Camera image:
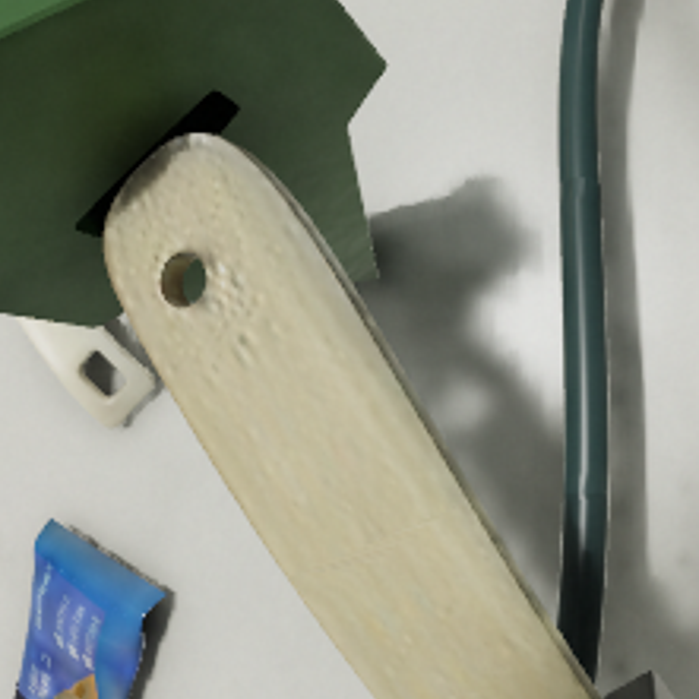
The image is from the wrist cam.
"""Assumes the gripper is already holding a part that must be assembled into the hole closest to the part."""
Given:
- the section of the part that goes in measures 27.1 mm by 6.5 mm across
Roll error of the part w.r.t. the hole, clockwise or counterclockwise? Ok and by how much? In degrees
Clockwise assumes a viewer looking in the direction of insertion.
Counterclockwise, 1 degree
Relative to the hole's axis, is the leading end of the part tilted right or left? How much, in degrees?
0 degrees
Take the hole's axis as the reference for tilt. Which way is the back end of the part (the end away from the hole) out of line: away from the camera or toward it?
Away from the camera
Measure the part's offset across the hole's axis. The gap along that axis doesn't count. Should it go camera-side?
No.
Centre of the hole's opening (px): (157, 168)
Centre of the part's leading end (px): (154, 163)
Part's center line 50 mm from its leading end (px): (344, 474)
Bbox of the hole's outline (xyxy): [76, 90, 238, 237]
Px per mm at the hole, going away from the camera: 4.0
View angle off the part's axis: 59 degrees
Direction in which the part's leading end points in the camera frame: [-0.57, -0.82, 0.10]
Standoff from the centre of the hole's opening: 2.0 mm
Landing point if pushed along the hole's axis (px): (148, 154)
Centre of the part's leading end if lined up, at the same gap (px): (162, 178)
